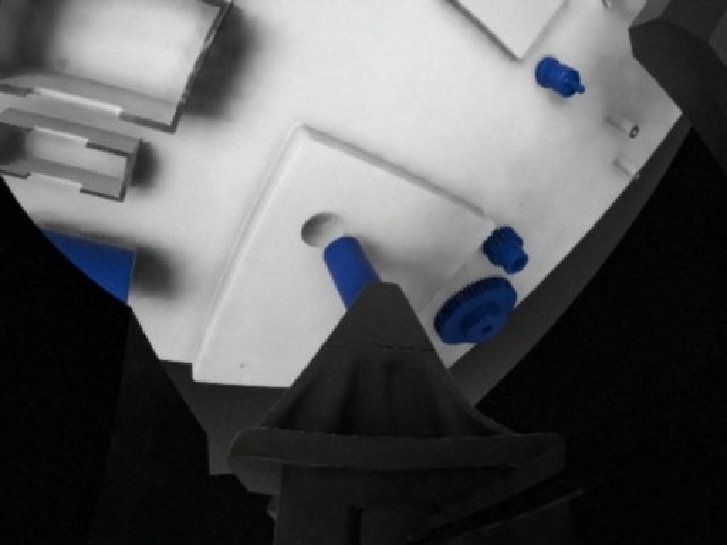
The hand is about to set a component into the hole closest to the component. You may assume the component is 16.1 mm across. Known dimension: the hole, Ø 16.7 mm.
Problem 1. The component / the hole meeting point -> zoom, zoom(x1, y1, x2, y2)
zoom(260, 160, 410, 310)
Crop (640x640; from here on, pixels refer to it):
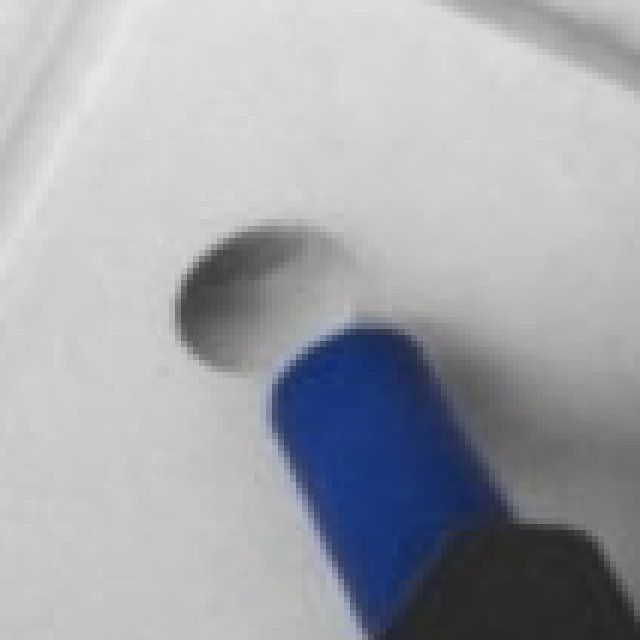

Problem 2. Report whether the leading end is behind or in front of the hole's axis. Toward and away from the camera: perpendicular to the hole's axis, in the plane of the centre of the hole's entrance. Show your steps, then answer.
Leading end at (348, 392), hole at (270, 303)
Gap along the axis ≈ 2.3 mm
Pushed straight in, it lands at (342, 376)
Its miss has a component of 94.3 px away from the viewer
Scale that way ≈ 8.02 px/mm
Offset = 94.3 / 8.02 = 11.8 mm
Final answer: behind

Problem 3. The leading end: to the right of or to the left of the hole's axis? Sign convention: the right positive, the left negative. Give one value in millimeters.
3.8

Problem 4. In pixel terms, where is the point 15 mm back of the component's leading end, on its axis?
(405, 502)

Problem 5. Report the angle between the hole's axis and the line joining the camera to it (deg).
41°

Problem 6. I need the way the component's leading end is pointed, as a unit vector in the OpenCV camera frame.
[-0.37, -0.68, 0.64]

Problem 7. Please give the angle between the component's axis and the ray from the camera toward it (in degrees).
46°

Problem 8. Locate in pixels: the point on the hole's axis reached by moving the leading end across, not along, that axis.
(275, 319)

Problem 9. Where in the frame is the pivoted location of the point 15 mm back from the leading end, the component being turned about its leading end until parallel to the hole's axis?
(394, 506)

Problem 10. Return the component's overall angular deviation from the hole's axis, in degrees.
4°
